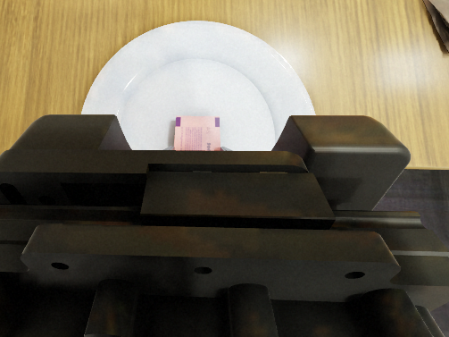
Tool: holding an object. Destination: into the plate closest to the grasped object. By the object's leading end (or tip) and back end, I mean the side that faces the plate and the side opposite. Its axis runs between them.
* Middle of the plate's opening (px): [196, 135]
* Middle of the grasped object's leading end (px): [197, 158]
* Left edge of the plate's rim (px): [89, 134]

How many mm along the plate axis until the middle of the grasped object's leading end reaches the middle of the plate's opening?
Unclear when looking along the axis: about 0 to 16 mm. A look from the side would settle it.
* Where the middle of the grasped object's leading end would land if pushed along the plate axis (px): [197, 155]
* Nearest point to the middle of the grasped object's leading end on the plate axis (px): [196, 136]

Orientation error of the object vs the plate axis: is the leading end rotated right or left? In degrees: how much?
Unclear from this view: somewhere between 22 deg left and 9 deg right. I'd look again from closer, or from another side.

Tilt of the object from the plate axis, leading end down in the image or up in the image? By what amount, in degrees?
Can't tell exactly from this view: somewhere between 5 deg up and 26 deg down. I'd look again from closer, or from another side.

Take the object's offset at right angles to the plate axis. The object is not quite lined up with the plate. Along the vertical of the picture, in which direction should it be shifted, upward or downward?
Upward

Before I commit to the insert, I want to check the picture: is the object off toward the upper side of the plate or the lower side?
It's off toward the lower side in the picture.
